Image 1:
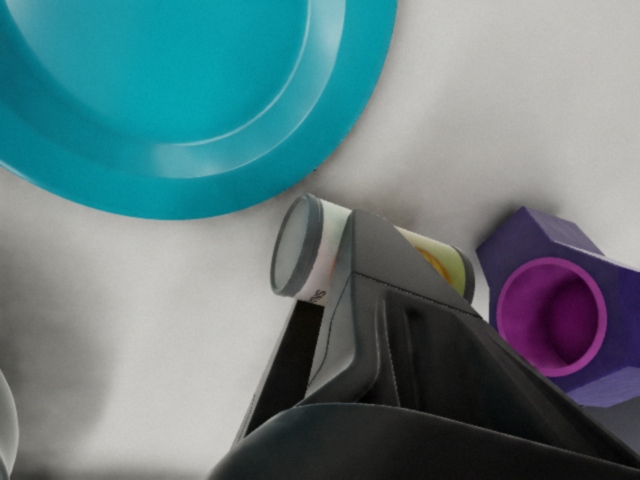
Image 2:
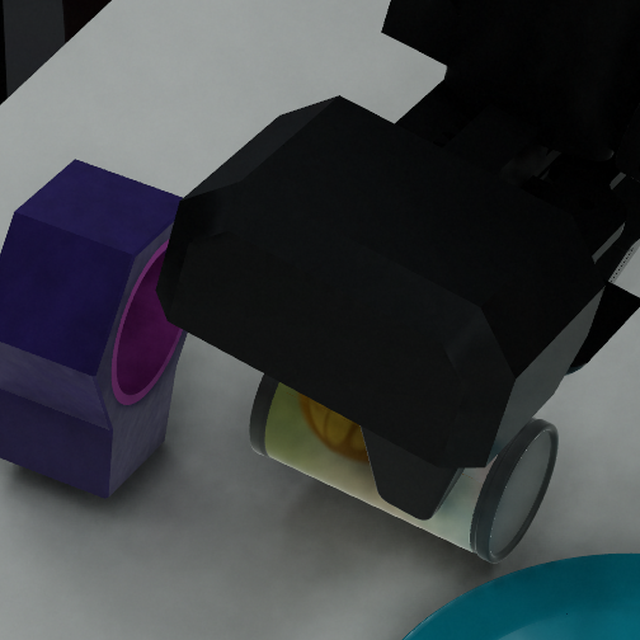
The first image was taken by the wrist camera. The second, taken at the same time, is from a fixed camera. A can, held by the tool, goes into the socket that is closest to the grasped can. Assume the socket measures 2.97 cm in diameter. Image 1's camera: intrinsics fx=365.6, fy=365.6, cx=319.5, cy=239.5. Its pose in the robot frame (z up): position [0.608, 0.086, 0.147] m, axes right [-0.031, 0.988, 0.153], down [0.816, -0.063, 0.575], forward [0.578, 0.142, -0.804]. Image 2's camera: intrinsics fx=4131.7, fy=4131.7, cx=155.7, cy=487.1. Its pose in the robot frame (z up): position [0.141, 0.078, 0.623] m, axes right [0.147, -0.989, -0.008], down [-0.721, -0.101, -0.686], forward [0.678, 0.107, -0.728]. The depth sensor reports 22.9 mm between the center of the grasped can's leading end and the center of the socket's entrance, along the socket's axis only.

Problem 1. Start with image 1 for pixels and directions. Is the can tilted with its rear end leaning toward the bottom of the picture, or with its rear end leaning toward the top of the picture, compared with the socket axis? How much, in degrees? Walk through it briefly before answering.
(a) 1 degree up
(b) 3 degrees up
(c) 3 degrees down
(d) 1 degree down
Leading end at (440, 289)
50 mm back along its center line: (290, 246)
If it were straight, that would be at (287, 257)
The difference has a component of 11.3 px toward the top of the picture
At about 3.79 px/mm, that's 11.3 / 3.79 = 3.0 mm
Its rear end leans asin(3.0 / 50) = 3° that way, so its leading end points toward the bottom of the picture
So: b
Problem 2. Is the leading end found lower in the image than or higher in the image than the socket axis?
higher
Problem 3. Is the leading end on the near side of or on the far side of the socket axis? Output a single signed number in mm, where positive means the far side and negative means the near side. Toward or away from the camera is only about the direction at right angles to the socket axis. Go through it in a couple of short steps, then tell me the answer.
Image 1: leading end at (440, 289), socket at (543, 314)
Image 2: leading end at (285, 384), socket at (154, 320)
Let g be the gap along the axis, d the offset away from image 1's camera, and s the offset downward in image 1
s ≈ -0.9 mm
In image 1 it looks 27.5 mm out along the axis: 0.62 g + 0.79 d = 27.5
In image 2 it looks 27.3 mm out along the axis: 0.94 g + 0.34 d + 0.04 s = 27.3
Solving: g = 23.0 mm, d = 16.7 mm
So: 16.7
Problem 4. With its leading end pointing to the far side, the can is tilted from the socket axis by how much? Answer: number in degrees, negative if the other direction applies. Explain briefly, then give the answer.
If it were straight, the can would be seen about 51° from end-on
It's seen about 51° from end-on
Its rear end leans 51 - 51 = 0°
So: 0
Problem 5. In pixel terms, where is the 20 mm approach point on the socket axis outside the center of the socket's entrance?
(490, 303)
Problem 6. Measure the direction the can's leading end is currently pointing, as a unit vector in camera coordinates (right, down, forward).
[0.90, 0.27, 0.34]
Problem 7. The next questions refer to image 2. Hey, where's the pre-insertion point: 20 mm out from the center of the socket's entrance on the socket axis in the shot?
(249, 355)
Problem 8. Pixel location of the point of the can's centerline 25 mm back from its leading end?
(401, 435)
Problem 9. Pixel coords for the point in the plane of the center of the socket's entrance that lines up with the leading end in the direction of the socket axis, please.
(177, 344)
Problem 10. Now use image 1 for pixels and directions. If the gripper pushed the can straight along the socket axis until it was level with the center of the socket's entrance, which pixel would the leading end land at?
(496, 301)
